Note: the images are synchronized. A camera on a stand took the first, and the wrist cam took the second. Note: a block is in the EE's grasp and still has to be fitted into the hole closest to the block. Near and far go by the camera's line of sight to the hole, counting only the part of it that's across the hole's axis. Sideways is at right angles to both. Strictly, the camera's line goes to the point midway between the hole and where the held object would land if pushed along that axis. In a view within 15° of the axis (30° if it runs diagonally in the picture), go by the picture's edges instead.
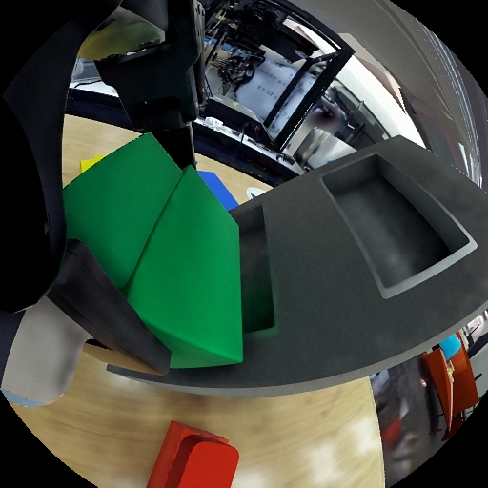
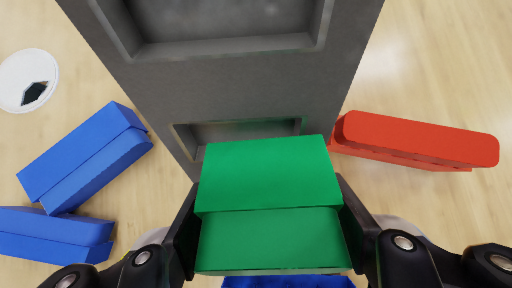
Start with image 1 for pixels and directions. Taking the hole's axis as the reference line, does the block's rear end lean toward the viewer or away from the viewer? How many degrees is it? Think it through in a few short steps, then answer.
If it were straight, the block would be seen about 52° from end-on
It's seen about 51° from end-on
Its rear end leans 52 - 51 = 1° toward the viewer, so its leading end points away from the viewer
Answer: toward, 1 deg
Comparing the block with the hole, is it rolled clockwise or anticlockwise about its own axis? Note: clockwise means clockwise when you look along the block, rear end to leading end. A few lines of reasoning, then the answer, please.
Across its leading end, its midline runs from [180, 299] to [240, 277]
Matched to the hole, that would run from [181, 297] to [240, 279]
So it's rolled about 3° anticlockwise
Answer: anticlockwise
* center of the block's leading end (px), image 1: [207, 289]
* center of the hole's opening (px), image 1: [231, 263]
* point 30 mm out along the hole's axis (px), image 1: [185, 216]
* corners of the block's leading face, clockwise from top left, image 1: [190, 249], [239, 225], [243, 362], [170, 368]
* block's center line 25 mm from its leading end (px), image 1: [162, 252]
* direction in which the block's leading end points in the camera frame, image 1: [0.50, 0.62, 0.60]
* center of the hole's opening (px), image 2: [240, 142]
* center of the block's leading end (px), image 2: [265, 155]
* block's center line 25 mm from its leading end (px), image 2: [267, 194]
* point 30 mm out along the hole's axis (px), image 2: [238, 190]
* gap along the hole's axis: 4.4 mm
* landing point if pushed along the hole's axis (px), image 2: [264, 149]
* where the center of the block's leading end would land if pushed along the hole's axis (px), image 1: [214, 294]
